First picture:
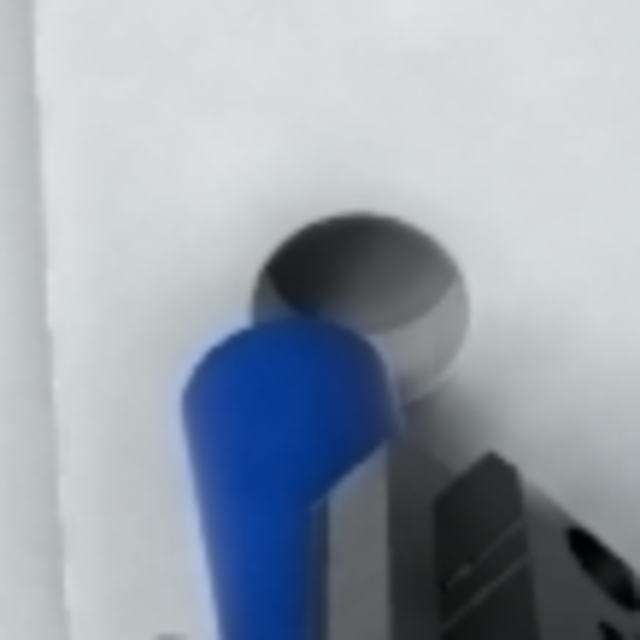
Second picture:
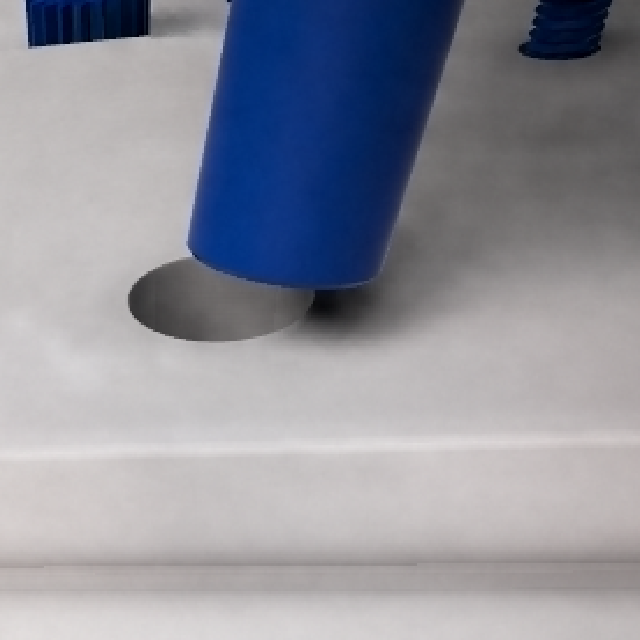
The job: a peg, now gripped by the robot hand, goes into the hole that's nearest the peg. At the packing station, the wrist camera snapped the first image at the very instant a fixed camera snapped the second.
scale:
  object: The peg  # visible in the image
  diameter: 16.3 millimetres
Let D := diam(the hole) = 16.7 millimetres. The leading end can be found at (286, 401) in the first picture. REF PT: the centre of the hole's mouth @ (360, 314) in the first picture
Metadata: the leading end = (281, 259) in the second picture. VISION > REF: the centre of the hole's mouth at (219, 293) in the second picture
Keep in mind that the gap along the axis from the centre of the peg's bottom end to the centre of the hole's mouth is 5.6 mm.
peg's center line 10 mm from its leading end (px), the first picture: (305, 483)
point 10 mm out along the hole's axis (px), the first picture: (359, 374)
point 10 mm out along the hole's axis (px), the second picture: (226, 183)
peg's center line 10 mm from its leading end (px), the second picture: (313, 127)
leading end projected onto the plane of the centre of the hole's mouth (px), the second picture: (274, 321)
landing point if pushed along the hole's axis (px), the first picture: (288, 367)

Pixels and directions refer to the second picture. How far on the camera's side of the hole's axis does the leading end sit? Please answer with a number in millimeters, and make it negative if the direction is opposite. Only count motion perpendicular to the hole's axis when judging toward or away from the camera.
5.2

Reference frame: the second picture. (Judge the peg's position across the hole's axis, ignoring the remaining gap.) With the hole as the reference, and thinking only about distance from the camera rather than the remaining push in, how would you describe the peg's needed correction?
Further from the camera

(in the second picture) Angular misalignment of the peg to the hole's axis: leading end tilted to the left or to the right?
left

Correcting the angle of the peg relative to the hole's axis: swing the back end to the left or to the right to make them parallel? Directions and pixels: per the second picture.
left

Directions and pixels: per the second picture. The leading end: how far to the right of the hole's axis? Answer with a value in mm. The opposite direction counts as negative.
5.1

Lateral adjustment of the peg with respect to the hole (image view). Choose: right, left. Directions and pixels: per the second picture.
Left

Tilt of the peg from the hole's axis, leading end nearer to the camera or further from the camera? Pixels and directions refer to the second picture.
nearer

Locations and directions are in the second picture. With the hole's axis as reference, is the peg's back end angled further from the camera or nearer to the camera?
further

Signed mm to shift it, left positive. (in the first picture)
-5.4 mm

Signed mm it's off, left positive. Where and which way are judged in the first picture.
5.4 mm
